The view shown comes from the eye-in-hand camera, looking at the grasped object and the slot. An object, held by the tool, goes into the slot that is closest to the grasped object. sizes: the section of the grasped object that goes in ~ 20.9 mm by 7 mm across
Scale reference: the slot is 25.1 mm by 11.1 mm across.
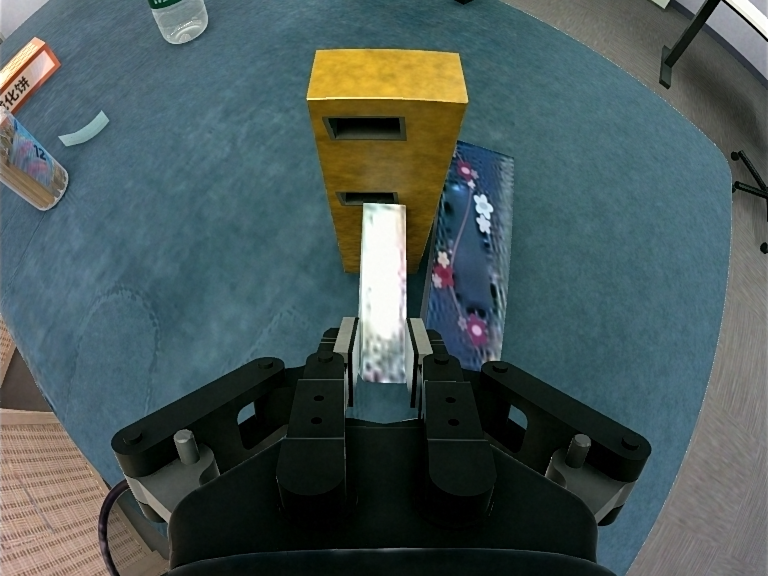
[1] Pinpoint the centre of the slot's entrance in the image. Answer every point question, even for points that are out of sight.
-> (368, 199)
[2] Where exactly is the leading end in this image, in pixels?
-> (384, 206)
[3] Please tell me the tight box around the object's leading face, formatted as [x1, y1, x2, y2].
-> [363, 202, 405, 209]
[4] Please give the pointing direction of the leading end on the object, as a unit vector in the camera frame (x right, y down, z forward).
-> [0.02, -0.99, 0.14]
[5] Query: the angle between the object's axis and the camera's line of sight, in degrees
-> 69 degrees
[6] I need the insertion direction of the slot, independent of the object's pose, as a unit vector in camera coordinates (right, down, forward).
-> [0.01, -0.95, 0.30]
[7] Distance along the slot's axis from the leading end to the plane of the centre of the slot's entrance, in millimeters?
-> 1 mm
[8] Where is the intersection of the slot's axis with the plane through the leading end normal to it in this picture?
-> (368, 201)
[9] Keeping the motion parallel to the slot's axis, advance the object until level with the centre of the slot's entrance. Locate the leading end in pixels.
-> (384, 204)
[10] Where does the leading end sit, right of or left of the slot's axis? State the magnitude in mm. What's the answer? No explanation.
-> right, 8 mm
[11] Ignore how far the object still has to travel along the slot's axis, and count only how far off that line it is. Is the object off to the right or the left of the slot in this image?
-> The right
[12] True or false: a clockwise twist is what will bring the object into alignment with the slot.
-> False
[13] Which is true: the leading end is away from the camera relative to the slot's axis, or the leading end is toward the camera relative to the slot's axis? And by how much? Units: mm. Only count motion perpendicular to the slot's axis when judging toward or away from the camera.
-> away, 4 mm
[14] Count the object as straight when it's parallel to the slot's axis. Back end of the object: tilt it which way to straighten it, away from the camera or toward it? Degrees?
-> Toward the camera, 9°
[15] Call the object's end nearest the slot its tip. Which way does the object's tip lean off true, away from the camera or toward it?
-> Toward
